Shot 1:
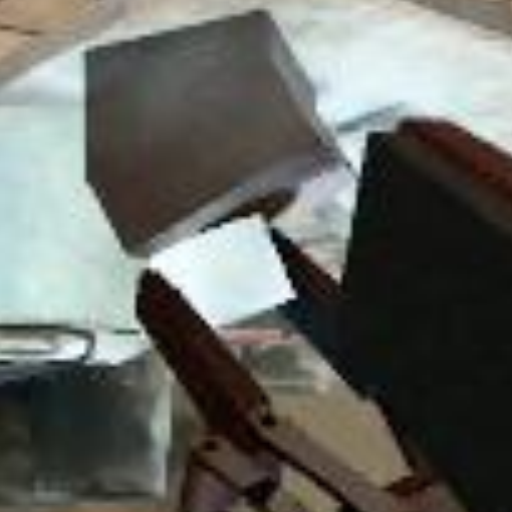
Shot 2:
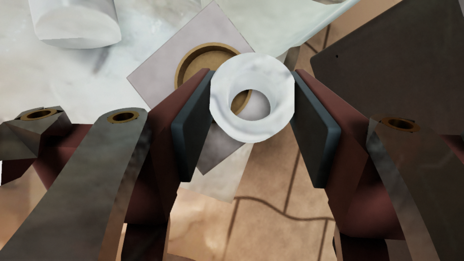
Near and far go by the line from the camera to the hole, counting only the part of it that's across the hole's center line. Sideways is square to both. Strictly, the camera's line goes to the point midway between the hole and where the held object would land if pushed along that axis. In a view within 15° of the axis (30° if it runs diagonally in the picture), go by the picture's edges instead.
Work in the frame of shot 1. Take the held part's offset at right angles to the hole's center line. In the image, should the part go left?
No

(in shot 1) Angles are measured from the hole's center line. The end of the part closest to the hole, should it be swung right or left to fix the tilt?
It should be swung left.

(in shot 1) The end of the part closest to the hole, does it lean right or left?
It leans right.

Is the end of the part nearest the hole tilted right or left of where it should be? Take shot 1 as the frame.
right

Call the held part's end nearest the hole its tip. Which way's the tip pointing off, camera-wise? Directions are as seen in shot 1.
Toward the camera.

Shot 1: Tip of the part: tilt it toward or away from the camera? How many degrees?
Away, 9°

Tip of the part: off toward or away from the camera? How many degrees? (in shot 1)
Toward, 9°

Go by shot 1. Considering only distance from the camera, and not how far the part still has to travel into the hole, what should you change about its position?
Move it farther from the camera

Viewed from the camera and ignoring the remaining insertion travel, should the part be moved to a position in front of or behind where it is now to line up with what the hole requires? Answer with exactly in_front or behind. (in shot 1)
behind

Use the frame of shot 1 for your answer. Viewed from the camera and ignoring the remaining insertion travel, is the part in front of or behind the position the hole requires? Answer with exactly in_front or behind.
in_front
